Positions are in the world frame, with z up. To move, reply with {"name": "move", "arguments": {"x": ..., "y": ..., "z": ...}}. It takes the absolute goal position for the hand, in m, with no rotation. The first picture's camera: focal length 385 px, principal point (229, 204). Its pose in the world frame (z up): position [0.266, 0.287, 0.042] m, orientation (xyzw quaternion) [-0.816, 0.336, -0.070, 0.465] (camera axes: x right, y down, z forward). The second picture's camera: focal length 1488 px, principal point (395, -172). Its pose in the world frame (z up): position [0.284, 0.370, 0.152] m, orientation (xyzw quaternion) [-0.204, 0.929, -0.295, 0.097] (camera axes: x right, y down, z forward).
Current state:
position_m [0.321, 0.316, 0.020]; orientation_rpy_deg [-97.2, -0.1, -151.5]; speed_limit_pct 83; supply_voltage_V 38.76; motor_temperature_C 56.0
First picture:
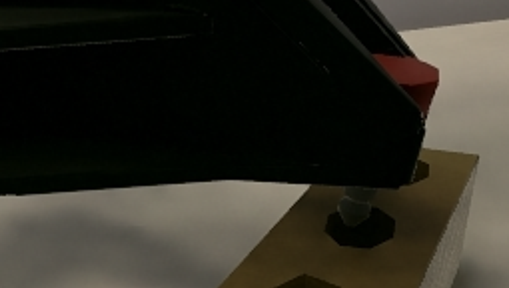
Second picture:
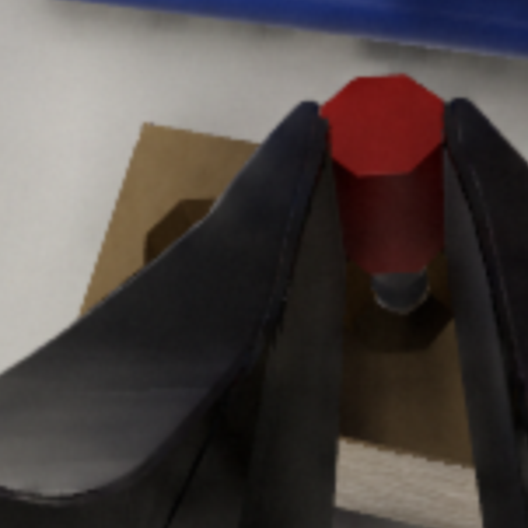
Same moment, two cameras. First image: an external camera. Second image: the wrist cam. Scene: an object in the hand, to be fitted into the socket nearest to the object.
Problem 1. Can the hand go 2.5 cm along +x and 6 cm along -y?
{"name": "move", "arguments": {"x": 0.346, "y": 0.256, "z": 0.020}}
